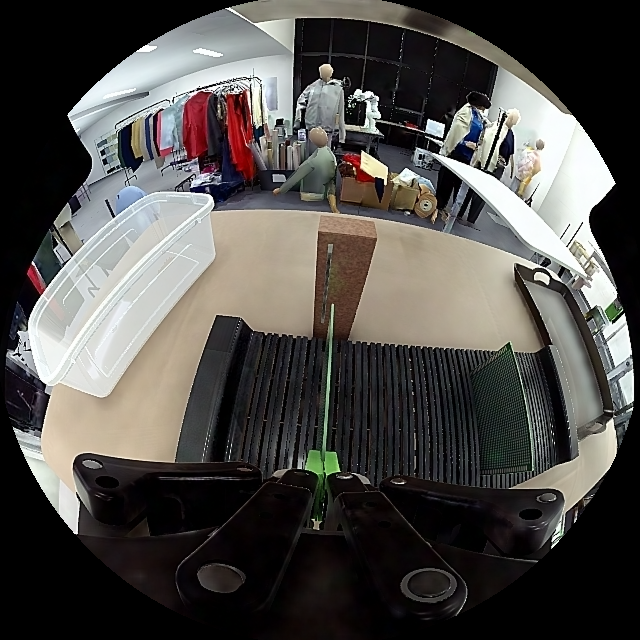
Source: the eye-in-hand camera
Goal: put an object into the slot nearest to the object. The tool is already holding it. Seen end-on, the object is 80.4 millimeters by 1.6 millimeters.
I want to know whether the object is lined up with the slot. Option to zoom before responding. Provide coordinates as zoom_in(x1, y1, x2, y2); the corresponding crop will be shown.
zoom_in(140, 160, 460, 480)
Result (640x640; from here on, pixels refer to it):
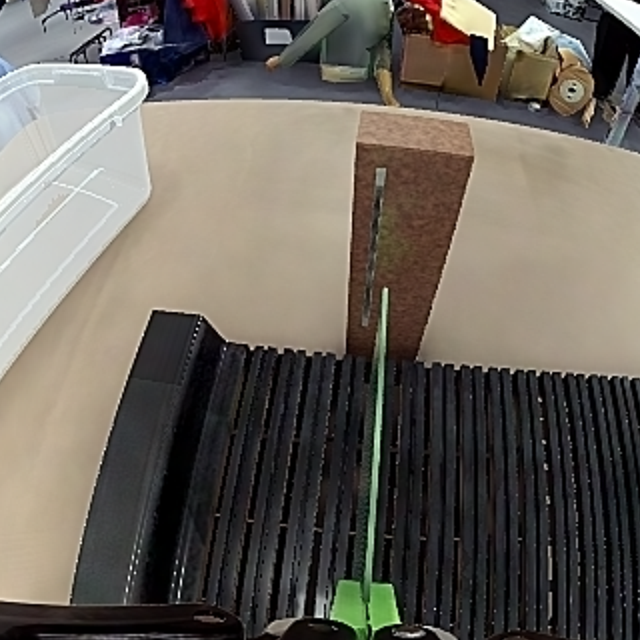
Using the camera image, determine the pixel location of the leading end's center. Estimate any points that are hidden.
[374, 359]
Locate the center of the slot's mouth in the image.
[371, 262]
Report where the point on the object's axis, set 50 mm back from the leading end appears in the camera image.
[367, 470]
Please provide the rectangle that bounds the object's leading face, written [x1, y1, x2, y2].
[365, 287, 387, 410]
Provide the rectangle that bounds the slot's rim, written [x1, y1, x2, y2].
[363, 185, 383, 318]
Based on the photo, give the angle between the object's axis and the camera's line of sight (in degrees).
51°
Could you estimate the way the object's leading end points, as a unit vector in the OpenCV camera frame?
[0.07, -0.72, 0.69]
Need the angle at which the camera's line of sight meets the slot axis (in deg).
48°
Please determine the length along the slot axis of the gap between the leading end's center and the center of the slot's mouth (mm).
33.2 mm
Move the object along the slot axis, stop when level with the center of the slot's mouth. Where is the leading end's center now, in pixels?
[379, 295]
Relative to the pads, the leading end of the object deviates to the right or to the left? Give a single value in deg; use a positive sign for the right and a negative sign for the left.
-1
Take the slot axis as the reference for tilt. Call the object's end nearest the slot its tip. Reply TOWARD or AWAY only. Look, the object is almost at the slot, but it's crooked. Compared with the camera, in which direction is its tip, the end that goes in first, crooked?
AWAY
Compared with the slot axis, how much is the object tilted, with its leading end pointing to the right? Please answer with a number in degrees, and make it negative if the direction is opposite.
0
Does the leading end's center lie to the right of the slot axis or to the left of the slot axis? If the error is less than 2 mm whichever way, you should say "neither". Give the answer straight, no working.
Right
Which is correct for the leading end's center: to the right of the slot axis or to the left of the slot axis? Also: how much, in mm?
Right, 4.7 mm
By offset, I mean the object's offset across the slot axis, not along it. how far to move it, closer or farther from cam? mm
closer, 22.2 mm
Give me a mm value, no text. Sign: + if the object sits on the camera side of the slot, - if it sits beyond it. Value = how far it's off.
-22.2
